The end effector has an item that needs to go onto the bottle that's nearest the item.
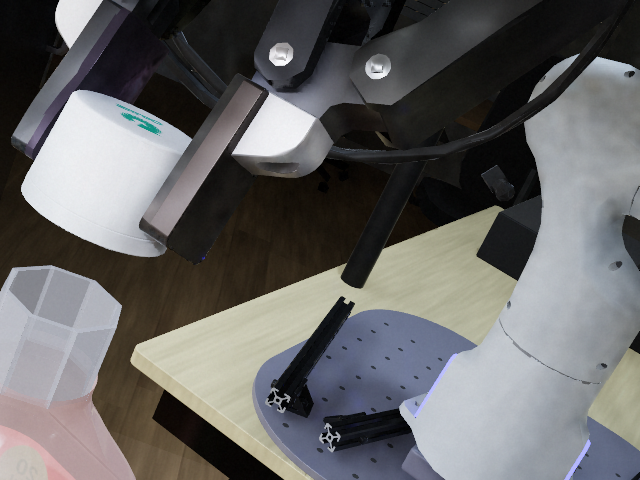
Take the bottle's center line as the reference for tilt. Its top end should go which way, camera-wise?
Toward the camera.
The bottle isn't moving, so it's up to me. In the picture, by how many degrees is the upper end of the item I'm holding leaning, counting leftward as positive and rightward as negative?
-4°
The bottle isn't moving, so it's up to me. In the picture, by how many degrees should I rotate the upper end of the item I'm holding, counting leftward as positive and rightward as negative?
4°
